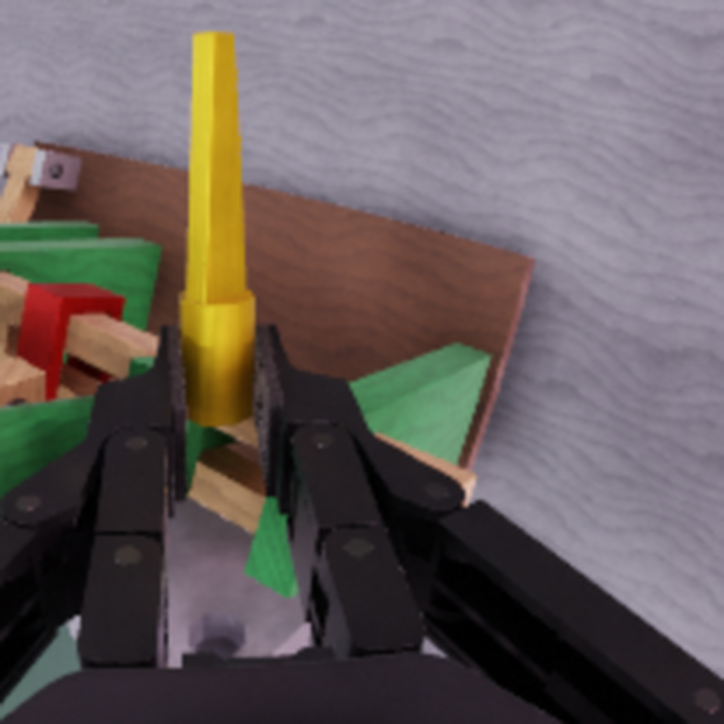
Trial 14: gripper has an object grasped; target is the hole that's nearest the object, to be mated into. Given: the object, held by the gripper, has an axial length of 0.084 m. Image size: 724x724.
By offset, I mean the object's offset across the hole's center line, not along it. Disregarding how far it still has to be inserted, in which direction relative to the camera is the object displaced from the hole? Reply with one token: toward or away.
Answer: away

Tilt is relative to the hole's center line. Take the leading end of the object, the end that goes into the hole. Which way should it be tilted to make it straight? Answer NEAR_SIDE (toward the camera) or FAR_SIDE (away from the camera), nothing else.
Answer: FAR_SIDE

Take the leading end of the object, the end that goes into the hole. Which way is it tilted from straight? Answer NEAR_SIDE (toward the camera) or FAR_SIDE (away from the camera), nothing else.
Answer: NEAR_SIDE

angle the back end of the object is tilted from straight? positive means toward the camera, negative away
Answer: -11°
